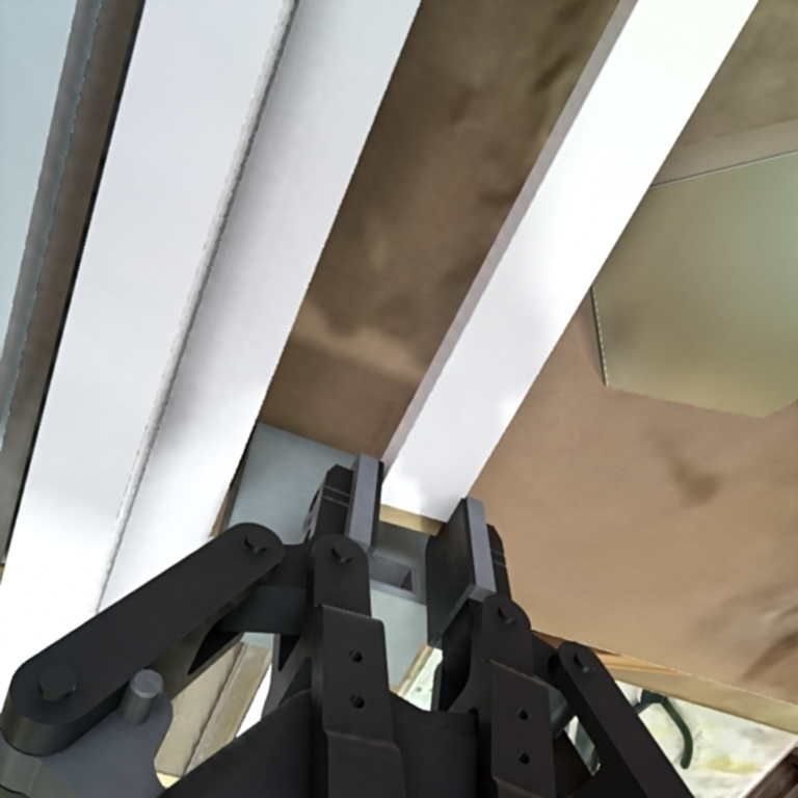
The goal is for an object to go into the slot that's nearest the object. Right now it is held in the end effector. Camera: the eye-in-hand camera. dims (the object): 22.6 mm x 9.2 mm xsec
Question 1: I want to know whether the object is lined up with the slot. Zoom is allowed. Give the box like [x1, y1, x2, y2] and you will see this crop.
[210, 160, 640, 590]
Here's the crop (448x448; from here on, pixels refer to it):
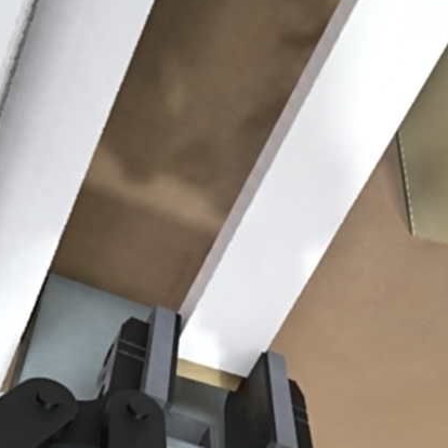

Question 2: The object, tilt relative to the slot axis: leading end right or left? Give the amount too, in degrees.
left, 1 deg

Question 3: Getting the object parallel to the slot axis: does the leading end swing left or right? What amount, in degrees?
right, 1 deg

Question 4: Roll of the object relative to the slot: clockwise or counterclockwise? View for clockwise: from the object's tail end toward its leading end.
counterclockwise

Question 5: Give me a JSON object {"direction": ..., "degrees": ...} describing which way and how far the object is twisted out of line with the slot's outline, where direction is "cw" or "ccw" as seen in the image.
{"direction": "ccw", "degrees": 6}

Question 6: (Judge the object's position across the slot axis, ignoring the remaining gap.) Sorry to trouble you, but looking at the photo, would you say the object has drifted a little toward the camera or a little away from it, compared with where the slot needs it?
away

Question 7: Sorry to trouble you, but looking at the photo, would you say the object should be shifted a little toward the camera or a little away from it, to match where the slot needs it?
toward

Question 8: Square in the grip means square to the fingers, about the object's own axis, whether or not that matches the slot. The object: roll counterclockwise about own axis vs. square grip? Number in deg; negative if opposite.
8

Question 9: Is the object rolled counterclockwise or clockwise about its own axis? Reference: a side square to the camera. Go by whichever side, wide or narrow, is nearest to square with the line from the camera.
counterclockwise

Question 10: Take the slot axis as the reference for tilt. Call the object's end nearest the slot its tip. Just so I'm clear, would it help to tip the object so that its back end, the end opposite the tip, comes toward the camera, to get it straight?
Yes

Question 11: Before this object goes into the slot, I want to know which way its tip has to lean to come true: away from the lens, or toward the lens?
Away from the lens

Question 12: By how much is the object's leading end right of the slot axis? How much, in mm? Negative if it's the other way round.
0.3
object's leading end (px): (197, 376)
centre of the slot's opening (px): (170, 424)
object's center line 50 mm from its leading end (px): (286, 215)
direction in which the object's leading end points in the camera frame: [-0.42, 0.82, 0.39]
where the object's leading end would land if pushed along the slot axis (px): (173, 422)
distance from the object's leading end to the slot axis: 1.6 mm
